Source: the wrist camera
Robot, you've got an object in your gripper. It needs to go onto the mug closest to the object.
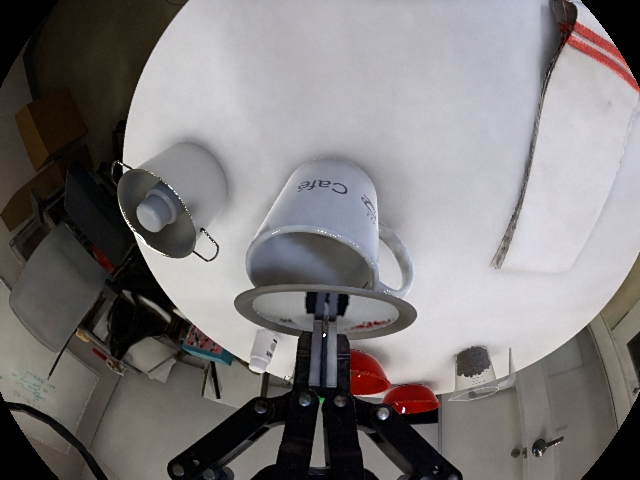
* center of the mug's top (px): [309, 282]
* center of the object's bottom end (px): [325, 316]
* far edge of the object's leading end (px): [316, 332]
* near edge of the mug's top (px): [317, 228]
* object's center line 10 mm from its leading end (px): [323, 333]
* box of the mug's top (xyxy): [244, 228, 377, 319]
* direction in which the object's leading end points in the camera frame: [0.08, -0.82, 0.56]
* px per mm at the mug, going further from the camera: 1.0
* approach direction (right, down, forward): [0.16, -0.64, 0.75]
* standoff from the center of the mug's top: 19.5 mm
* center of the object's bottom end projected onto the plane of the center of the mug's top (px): [329, 289]

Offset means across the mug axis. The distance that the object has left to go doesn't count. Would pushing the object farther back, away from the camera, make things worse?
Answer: Yes

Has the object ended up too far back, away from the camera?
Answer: Yes

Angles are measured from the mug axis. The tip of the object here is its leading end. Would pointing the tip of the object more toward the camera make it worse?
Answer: Yes

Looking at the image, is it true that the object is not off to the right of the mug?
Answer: No
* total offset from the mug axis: 13.3 mm
